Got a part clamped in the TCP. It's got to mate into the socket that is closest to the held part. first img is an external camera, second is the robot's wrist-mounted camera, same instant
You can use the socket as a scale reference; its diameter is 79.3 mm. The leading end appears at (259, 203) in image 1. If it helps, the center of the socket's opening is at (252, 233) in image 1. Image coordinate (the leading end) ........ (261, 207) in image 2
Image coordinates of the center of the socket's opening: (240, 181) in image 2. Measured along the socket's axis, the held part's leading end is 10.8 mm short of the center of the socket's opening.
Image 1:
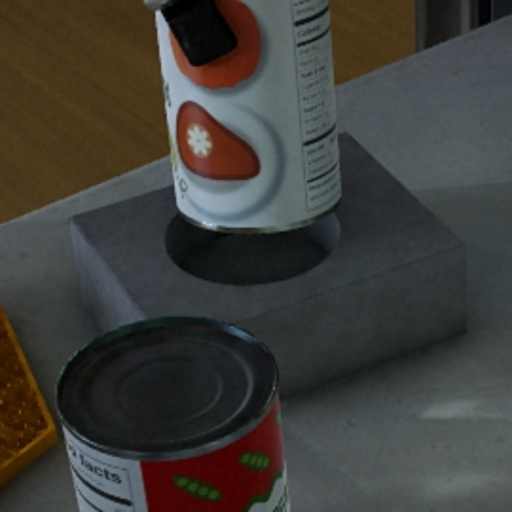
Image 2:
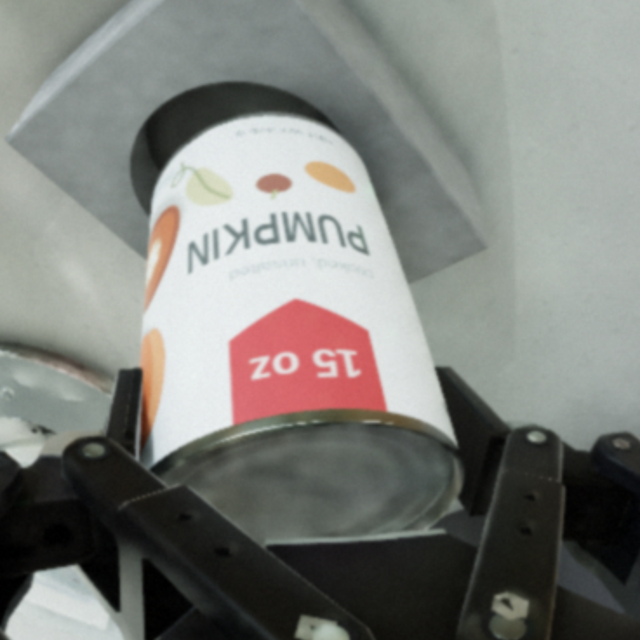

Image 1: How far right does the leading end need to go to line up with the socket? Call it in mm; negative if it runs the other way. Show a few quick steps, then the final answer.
Leading end at (259, 203), socket at (252, 233)
Gap along the axis ≈ 10.8 mm
Pushed straight in, it lands at (261, 223)
Its miss has a component of 10.4 px right
Scale that way ≈ 2.24 px/mm
Offset = 10.4 / 2.24 = 4.6 mm
So: -4.6
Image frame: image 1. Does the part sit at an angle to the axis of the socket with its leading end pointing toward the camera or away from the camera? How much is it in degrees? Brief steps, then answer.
If it were straight, the part would be seen about 57° from end-on
It's seen about 68° from end-on
Its back end leans 68 - 57 = 11° away from the camera, so its leading end points toward the camera
So: toward, 11 degrees
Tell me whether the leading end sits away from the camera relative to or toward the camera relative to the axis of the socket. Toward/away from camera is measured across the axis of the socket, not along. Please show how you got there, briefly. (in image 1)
Image 1: leading end at (259, 203), socket at (252, 233)
Image 2: leading end at (261, 207), socket at (240, 181)
Let g be the gap along the axis, d the offset away from image 1's camera, and s the offset to the right in image 1
s ≈ 4.6 mm
In image 1 it looks 13.0 mm out along the axis: 0.83 g + 0.56 d = 13.0
In image 2 it looks 8.6 mm across the axis (right is positive): 0.89 d + 0.46 s = 8.6
Solving: g = 10.7 mm, d = 7.3 mm
So: away
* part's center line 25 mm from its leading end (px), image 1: (255, 150)
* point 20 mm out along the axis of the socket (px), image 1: (248, 195)
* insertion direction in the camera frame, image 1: [0.04, 0.79, 0.61]
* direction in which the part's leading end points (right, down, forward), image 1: [0.05, 0.89, 0.45]
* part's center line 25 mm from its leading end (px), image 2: (268, 255)
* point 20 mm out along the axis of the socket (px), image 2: (233, 218)
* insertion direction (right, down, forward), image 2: [0.17, -0.71, 0.69]
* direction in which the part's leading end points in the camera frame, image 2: [-0.01, -0.68, 0.74]
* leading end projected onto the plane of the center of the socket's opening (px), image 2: (264, 187)
